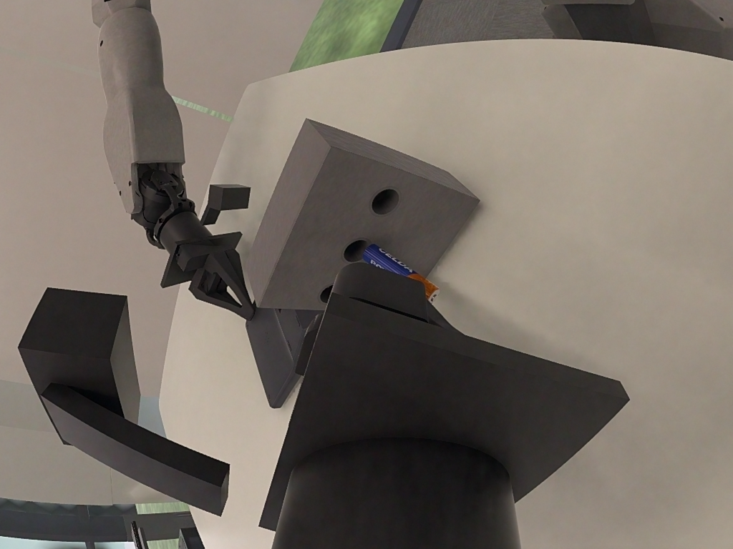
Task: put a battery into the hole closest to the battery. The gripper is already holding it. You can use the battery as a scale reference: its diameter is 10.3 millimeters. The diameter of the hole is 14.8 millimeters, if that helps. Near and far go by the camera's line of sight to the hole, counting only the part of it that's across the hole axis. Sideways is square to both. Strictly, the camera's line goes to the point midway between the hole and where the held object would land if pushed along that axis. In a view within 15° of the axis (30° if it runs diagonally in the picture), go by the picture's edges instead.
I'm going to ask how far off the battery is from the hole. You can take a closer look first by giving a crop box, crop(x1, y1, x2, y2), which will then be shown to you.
crop(340, 210, 440, 310)
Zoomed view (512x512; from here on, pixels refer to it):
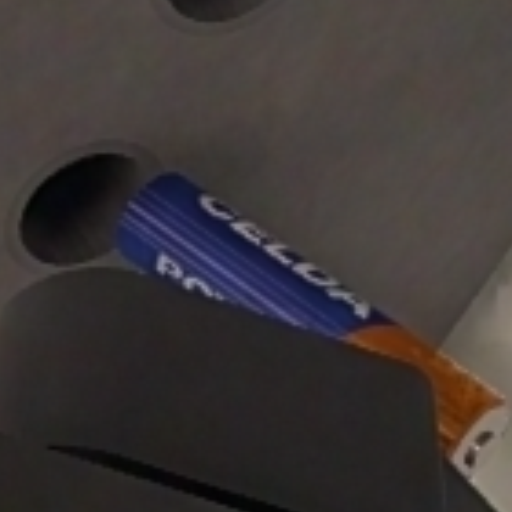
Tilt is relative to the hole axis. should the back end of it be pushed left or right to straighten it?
left
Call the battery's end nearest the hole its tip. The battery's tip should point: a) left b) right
b
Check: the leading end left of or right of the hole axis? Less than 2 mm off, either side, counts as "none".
right
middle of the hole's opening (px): (86, 210)
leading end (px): (148, 212)
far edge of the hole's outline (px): (112, 250)
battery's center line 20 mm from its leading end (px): (291, 314)
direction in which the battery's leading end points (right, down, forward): [-0.69, -0.52, 0.51]
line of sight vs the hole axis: 47.5 deg
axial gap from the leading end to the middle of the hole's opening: 3.1 mm
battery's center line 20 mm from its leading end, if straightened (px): (234, 344)
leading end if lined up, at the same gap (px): (98, 229)
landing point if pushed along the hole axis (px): (135, 194)
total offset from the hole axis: 5.5 mm
